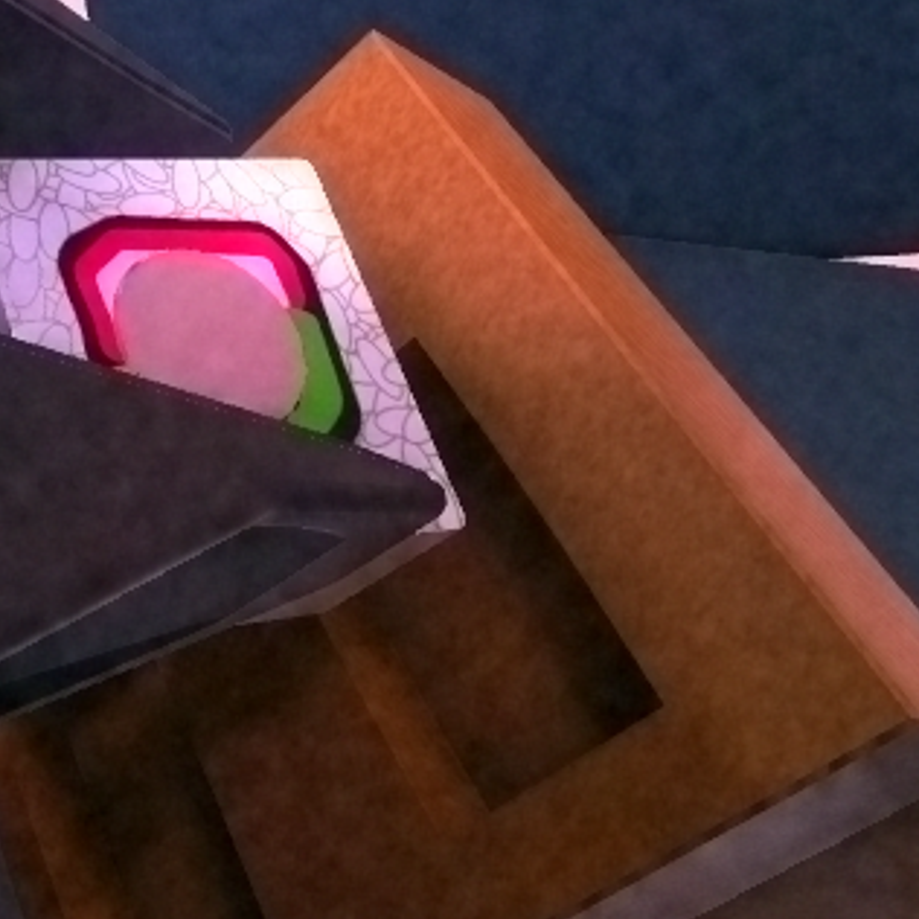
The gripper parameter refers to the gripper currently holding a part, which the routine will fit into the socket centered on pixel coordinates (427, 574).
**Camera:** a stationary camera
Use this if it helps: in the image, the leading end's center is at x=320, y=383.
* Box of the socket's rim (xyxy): [245, 333, 668, 843]
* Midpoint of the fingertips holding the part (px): x=277, y=347
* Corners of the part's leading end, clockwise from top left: x=309, y=158, x=470, y=527, x=331, y=612, x=204, y=272
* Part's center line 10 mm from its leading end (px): x=230, y=390
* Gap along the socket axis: 8.7 mm
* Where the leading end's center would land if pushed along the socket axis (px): x=372, y=402
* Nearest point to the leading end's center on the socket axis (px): x=374, y=561
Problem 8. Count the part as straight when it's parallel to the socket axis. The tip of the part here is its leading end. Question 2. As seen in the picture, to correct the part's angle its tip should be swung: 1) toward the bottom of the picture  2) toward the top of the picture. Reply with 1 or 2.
1
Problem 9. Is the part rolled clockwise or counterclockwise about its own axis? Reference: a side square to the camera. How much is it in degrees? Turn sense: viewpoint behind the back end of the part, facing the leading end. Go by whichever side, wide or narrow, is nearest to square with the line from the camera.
Counterclockwise, 24°
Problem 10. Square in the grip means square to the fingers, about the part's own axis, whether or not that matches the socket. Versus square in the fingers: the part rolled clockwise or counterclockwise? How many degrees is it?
Clockwise, 10°
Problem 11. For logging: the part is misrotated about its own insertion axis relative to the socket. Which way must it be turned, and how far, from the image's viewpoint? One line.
counterclockwise 13 degrees
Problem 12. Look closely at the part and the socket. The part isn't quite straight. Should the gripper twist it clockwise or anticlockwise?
anticlockwise
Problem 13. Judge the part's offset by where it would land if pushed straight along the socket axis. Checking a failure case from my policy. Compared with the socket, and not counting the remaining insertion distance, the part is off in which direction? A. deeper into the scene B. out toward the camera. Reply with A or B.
A
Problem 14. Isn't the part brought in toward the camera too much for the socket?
No
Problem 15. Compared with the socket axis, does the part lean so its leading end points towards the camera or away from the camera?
Towards
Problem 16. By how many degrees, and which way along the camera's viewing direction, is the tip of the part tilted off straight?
15° toward the camera
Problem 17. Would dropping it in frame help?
Yes
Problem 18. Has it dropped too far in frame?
No
